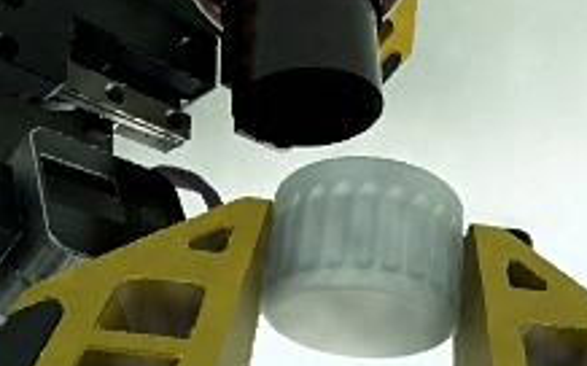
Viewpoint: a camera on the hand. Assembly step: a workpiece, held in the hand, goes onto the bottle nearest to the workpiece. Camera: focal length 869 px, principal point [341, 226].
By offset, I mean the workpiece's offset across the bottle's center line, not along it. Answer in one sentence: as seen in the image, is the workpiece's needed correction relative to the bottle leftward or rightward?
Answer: Its needed correction is leftward.
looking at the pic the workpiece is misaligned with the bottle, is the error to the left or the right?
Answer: to the right
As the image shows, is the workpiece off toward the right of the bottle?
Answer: Yes
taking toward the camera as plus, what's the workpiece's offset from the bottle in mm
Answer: +1.8 mm
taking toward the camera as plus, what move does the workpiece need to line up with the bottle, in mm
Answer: -1.8 mm
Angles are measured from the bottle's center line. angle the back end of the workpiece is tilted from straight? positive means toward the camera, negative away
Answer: +7°
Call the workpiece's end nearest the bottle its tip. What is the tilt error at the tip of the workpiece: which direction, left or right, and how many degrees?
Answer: Right, 9°
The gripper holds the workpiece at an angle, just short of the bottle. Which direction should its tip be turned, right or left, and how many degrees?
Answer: Left, 9 degrees
